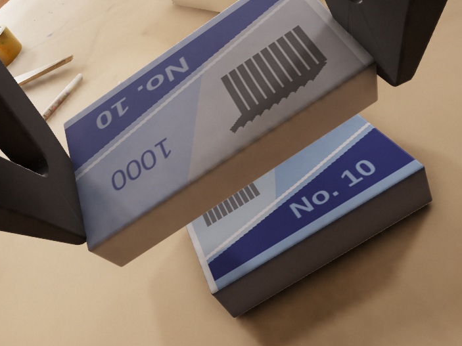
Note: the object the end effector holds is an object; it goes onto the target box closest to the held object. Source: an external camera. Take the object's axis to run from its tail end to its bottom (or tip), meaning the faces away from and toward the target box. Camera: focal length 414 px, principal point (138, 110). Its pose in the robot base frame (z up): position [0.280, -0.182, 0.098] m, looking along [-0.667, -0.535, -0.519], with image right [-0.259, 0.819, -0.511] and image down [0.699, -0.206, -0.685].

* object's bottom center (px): (216, 126)
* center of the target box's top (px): (277, 181)
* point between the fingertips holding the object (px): (222, 147)
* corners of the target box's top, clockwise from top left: (167, 193), (330, 91), (432, 164), (211, 295)
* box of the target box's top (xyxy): [167, 91, 432, 295]
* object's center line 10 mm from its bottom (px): (201, 103)
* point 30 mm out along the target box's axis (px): (230, 97)
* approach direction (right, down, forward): [0.51, 0.68, 0.52]
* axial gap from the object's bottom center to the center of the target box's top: 24.7 mm
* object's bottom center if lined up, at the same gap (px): (240, 114)
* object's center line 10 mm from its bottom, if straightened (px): (196, 95)
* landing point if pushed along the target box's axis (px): (256, 191)
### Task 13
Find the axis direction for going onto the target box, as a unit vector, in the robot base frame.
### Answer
[0.00, 0.00, -1.00]
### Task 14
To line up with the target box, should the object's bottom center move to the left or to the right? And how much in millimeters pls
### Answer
right, 5.9 mm
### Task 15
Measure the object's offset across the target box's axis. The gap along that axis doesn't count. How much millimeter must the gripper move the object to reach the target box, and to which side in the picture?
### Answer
5.9 mm to the right
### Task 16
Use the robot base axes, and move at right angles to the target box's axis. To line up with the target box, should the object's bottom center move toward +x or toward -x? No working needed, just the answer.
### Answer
-x
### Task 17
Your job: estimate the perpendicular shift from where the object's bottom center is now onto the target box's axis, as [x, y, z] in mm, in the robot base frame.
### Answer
[-2.4, 5.4, 0.0]
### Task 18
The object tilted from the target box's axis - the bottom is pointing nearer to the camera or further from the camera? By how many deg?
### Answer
further, 16°
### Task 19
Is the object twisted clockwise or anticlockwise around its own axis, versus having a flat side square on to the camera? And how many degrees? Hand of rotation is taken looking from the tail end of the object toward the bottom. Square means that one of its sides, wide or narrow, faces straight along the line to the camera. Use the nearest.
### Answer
anticlockwise, 3°
